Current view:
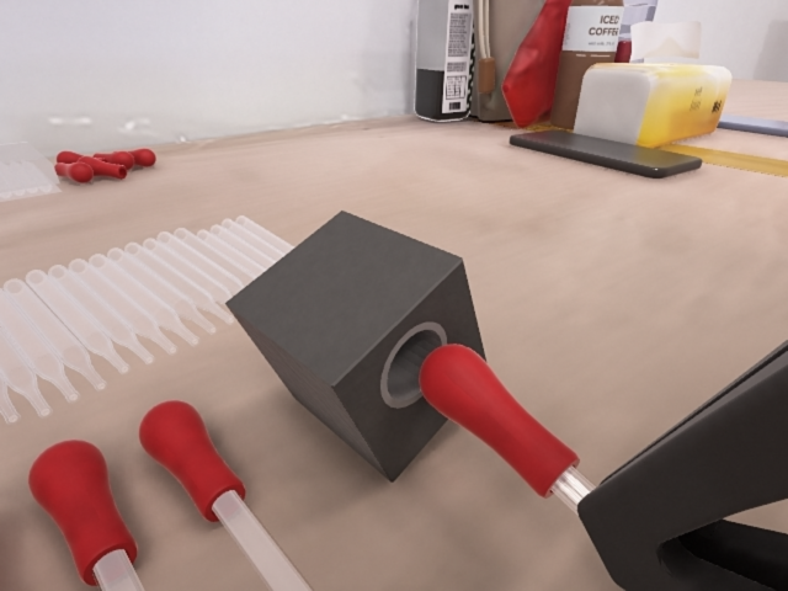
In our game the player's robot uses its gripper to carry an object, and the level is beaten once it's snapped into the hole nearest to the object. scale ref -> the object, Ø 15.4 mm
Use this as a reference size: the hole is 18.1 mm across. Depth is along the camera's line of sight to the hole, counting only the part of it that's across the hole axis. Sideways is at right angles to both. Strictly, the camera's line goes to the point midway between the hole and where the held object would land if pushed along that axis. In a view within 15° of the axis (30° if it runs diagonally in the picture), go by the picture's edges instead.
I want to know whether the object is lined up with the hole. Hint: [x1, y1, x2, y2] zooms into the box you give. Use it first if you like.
[320, 190, 660, 530]
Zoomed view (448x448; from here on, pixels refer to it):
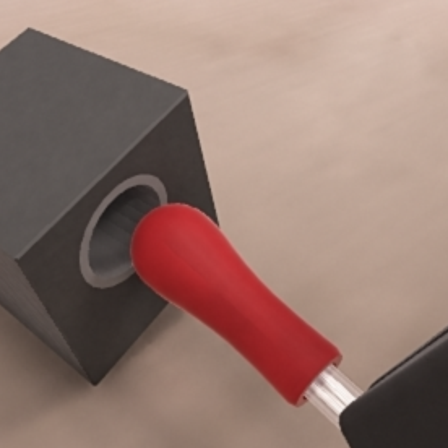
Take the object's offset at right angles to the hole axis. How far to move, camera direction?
1.7 mm toward the camera.
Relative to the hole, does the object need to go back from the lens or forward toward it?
Forward toward the lens, 1.7 mm.
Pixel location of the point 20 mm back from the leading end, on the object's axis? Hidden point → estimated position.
(229, 298)
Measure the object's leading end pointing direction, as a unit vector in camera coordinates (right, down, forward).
[-0.61, -0.53, 0.58]
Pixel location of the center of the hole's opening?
(126, 232)
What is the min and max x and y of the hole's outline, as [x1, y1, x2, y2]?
[87, 184, 160, 278]
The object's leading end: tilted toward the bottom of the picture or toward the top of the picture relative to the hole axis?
Up
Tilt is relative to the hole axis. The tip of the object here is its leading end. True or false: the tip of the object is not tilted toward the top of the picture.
False
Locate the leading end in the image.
(146, 221)
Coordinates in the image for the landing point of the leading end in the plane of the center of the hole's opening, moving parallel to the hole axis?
(140, 218)
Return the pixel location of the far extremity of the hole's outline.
(149, 245)
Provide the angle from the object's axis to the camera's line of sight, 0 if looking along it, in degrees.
62
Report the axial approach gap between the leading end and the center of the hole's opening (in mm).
1.4
